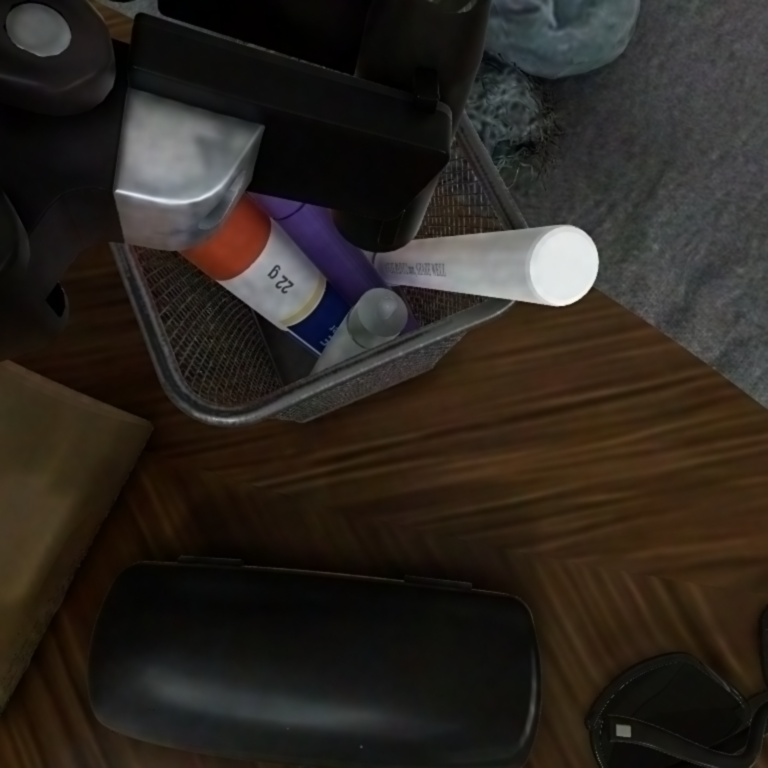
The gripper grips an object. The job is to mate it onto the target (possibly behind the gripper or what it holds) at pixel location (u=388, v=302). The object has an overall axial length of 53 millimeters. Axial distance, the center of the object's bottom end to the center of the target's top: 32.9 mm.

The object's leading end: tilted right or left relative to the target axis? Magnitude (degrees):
left, 11 deg
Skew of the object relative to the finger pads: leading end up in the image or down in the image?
down
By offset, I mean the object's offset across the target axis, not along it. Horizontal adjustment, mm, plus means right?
1.4 mm
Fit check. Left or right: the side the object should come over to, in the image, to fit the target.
Right
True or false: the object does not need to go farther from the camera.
True
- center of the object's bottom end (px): [376, 211]
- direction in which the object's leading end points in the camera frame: [-0.17, 0.24, 0.96]
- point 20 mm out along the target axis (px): [386, 268]
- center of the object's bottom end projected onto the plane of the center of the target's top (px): [381, 280]
